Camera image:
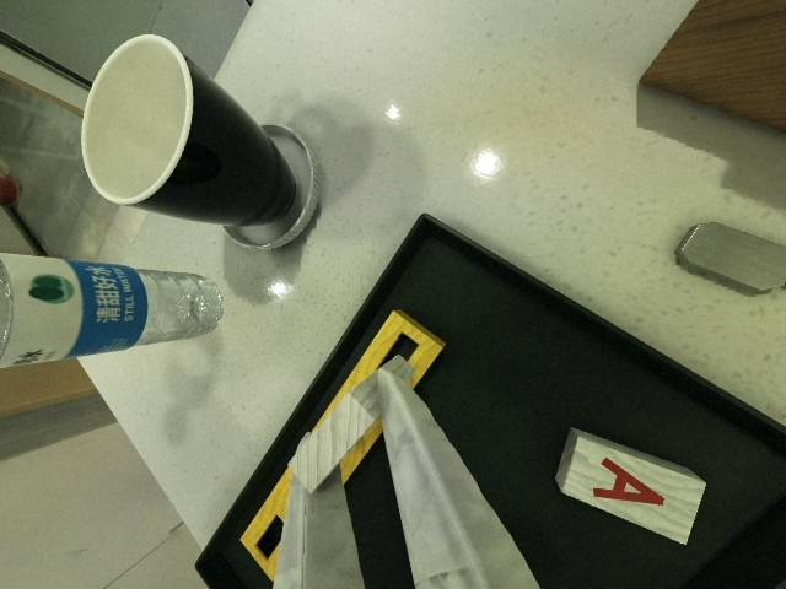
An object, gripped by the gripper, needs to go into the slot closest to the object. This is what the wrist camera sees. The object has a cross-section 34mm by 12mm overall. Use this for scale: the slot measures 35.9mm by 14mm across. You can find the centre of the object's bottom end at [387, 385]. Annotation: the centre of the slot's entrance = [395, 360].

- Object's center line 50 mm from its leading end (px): [338, 435]

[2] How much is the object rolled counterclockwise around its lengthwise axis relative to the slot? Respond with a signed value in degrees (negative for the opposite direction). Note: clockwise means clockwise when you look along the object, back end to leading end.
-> -5

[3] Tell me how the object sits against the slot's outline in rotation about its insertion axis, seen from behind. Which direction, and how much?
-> Clockwise, 5 degrees
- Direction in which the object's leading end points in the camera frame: [0.30, 0.02, 0.95]
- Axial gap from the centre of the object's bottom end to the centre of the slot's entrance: 37.0 mm
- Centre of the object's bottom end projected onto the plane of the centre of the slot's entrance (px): [405, 367]

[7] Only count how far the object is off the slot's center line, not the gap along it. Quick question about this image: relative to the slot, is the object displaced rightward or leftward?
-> It's displaced rightward.

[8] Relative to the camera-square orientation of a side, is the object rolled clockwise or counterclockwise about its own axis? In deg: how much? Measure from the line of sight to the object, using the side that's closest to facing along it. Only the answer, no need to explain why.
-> Counterclockwise, 4 degrees

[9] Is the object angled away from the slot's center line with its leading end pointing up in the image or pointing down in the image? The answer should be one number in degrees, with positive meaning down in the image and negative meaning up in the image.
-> 0
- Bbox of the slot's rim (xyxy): [372, 331, 419, 388]

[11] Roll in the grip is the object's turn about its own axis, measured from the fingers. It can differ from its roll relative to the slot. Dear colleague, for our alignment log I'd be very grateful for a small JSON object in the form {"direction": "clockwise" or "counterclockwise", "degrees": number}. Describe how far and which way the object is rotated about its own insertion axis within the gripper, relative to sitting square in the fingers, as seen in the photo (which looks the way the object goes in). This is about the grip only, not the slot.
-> {"direction": "counterclockwise", "degrees": 12}
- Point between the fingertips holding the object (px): [353, 411]

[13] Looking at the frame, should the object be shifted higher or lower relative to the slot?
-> Higher

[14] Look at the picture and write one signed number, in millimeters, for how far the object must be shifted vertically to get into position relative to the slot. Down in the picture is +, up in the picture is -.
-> -4.2 mm
